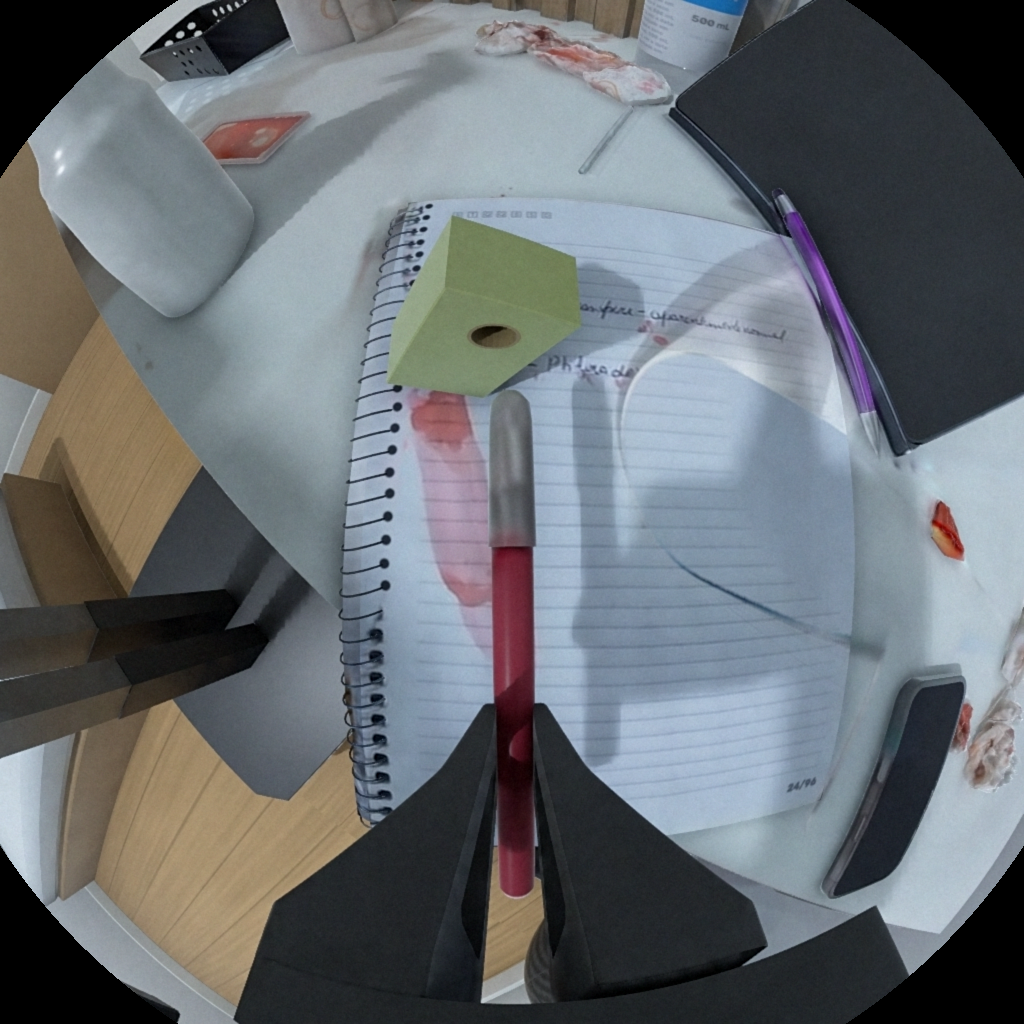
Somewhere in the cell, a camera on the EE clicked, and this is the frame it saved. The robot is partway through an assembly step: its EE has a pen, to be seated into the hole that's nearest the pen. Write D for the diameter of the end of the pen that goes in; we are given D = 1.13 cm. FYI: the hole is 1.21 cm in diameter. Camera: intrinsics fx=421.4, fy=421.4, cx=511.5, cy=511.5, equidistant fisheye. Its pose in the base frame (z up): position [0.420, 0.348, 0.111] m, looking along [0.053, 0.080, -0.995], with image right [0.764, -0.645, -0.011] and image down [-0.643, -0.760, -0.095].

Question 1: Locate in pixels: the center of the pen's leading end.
(510, 392)

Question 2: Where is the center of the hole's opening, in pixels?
(494, 337)

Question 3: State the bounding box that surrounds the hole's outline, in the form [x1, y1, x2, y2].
[470, 325, 517, 347]

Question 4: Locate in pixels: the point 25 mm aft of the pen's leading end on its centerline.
(511, 484)

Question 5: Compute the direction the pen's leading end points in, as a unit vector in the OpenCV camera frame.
[-0.01, -0.99, 0.13]

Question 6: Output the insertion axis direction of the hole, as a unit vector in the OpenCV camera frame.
[0.00, -1.00, 0.10]

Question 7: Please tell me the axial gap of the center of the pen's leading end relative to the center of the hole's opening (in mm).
13.9

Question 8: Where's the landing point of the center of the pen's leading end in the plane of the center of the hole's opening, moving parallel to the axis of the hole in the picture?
(510, 346)

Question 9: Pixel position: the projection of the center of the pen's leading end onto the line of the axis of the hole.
(493, 384)

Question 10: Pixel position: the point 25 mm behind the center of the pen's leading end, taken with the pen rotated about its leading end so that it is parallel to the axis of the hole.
(510, 485)

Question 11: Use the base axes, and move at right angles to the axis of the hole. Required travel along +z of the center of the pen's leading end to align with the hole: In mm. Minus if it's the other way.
5.3

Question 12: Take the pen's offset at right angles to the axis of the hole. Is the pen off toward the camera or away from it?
away

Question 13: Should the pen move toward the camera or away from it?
toward

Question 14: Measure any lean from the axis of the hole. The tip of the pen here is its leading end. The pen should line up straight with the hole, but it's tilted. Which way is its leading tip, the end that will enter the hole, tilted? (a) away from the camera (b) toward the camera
a

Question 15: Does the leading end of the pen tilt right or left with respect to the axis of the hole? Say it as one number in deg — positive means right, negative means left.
-1

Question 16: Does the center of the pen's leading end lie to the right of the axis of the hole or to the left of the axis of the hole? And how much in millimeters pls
4.4 mm right

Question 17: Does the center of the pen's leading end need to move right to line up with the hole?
no

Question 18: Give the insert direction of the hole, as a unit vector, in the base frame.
[0.65, 0.76, 0.00]

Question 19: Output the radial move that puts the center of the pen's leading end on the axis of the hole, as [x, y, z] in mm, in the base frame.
[-3.2, 2.7, 5.3]

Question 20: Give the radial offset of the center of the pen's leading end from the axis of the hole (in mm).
6.8
